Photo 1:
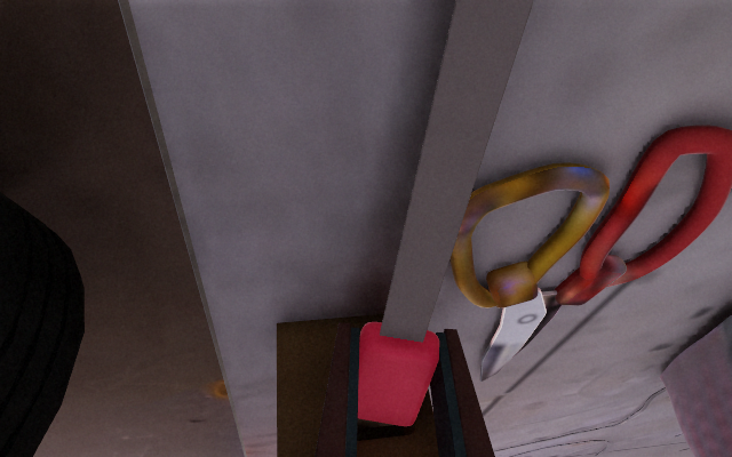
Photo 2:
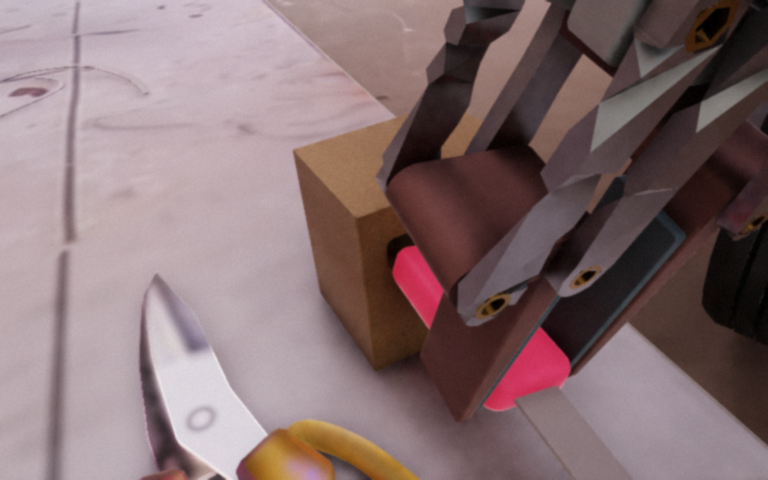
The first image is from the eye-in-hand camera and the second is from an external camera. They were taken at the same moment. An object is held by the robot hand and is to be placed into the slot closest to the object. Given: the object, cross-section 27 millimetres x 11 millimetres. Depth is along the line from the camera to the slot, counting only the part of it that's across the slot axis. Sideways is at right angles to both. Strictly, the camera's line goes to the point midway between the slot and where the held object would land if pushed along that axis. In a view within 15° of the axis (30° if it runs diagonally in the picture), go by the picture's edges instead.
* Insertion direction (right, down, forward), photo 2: [-0.47, -0.50, 0.72]
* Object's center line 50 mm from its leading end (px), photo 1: (398, 349)
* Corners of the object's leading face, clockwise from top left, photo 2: (396, 245), (459, 237), (451, 261), (389, 270)
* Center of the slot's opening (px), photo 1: (380, 422)
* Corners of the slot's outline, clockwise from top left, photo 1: (344, 410), (410, 403), (416, 434), (347, 442)
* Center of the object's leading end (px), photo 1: (382, 411)
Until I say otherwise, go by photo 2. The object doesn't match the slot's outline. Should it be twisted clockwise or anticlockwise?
anticlockwise
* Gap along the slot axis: 0.0014 m
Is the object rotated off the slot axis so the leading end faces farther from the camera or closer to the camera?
Closer
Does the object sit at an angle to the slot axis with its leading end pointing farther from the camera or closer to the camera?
Closer
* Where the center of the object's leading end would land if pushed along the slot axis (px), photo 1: (381, 412)
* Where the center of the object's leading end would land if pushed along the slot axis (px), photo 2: (422, 251)
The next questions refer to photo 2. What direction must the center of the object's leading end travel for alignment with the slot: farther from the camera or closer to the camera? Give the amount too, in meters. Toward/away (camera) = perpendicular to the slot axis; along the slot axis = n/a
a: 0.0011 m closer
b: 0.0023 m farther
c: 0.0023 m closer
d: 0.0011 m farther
c
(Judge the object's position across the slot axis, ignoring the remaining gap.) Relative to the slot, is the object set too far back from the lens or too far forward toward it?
Too far back from the lens, 2.3 mm.
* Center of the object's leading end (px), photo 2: (425, 253)
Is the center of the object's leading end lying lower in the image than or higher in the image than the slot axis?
Lower
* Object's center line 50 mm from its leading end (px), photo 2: (517, 369)
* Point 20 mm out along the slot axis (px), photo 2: (461, 275)
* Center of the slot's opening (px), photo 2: (425, 241)
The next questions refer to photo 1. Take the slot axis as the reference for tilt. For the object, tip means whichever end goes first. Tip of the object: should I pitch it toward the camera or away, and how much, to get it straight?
Away, 7°
